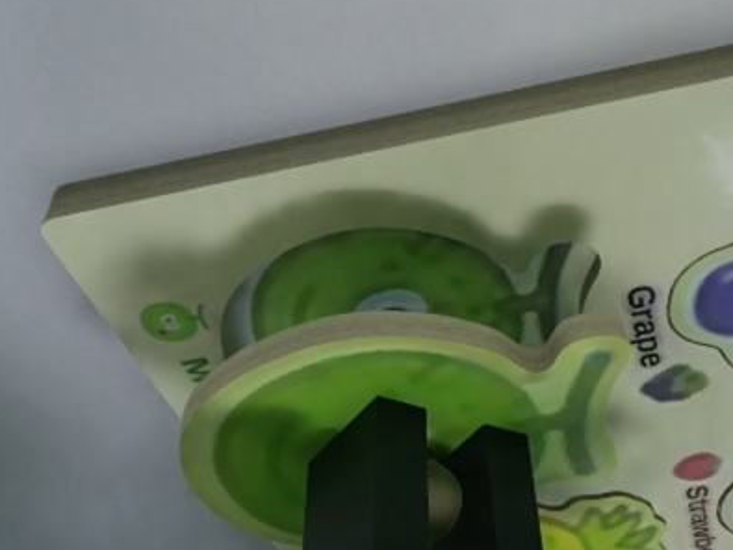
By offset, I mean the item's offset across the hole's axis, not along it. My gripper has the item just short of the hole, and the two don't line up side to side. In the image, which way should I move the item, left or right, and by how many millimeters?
Right, 0.6 mm
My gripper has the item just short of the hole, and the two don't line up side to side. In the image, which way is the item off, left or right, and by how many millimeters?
Left, 0.6 mm
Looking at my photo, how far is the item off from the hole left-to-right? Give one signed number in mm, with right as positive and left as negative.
-0.6 mm
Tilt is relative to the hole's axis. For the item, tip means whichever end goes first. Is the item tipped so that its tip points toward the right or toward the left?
Its tip points toward the left.
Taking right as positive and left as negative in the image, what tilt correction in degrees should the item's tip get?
4°
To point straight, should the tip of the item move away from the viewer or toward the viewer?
away
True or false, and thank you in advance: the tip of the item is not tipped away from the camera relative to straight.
True
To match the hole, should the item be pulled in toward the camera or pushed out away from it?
Pushed out
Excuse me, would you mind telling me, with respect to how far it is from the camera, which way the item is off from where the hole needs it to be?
Too near the camera
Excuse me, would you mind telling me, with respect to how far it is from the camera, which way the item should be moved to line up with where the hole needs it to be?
Farther from the camera
